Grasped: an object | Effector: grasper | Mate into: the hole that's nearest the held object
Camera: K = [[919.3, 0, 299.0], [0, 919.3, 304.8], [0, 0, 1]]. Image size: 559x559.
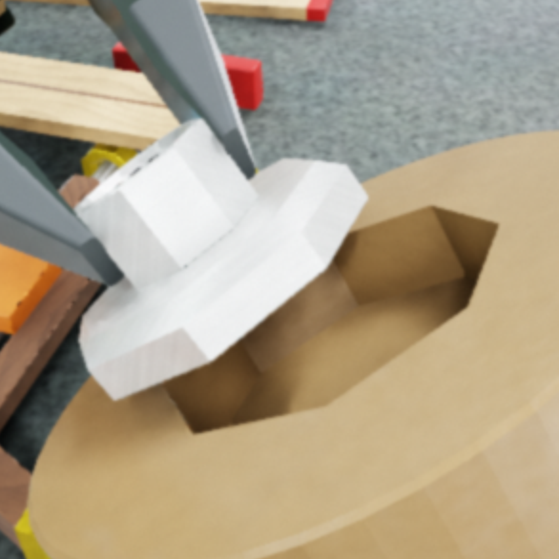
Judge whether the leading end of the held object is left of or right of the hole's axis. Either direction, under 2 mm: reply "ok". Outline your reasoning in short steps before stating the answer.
Leading end at (230, 287), hole at (323, 308)
Gap along the axis ≈ 6.8 mm
Pushed straight in, it lands at (252, 323)
Its miss has a component of 68.9 px left
Scale that way ≈ 6.73 px/mm
Offset = 68.9 / 6.73 = 10.2 mm
=> left
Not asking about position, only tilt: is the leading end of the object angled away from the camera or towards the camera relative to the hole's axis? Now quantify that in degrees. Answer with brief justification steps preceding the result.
If it were straight, the object would be seen about 72° from end-on
It's seen about 75° from end-on
Its back end leans 75 - 72 = 3° away from the camera, so its leading end points towards the camera
=> towards, 3°
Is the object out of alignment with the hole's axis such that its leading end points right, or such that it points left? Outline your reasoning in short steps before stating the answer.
Leading end at (230, 287)
20 mm back along its center line: (148, 181)
If it were straight, that would be at (160, 174)
The difference has a component of 14.0 px left
At about 6.98 px/mm, that's 14.0 / 6.98 = 2.0 mm
Its back end leans asin(2.0 / 20) = 6° that way, so its leading end points right
=> right
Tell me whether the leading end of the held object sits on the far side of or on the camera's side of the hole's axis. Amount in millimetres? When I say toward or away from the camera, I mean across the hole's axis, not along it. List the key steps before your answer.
Leading end at (230, 287), hole at (323, 308)
Gap along the axis ≈ 6.8 mm
Pushed straight in, it lands at (252, 323)
Its miss has a component of 23.3 px away from the camera
Scale that way ≈ 2.44 px/mm
Offset = 23.3 / 2.44 = 9.5 mm
=> far side, 9.5 mm
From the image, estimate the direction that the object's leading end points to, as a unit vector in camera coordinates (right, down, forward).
[0.57, 0.76, 0.31]
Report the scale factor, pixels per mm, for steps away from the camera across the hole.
2.6
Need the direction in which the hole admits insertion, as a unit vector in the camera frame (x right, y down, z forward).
[0.48, 0.80, 0.36]
